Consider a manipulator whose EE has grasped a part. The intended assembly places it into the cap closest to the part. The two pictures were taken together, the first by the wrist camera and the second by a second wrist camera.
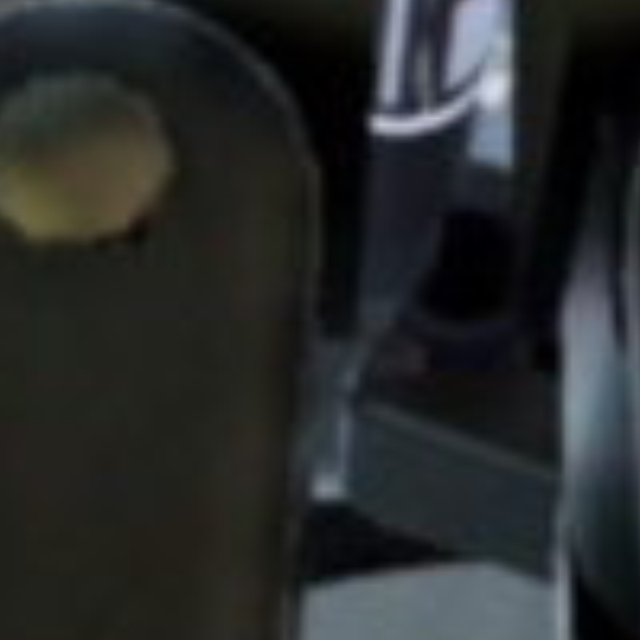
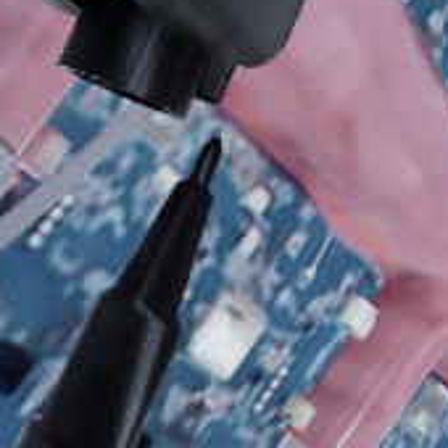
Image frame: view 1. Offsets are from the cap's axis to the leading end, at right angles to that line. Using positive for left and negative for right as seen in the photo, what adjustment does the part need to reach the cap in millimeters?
-5.8 mm
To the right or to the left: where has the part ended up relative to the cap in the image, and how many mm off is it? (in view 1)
To the left, 5.8 mm
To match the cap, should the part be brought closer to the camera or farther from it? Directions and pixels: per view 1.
Farther
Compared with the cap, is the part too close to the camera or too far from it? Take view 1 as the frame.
Too close
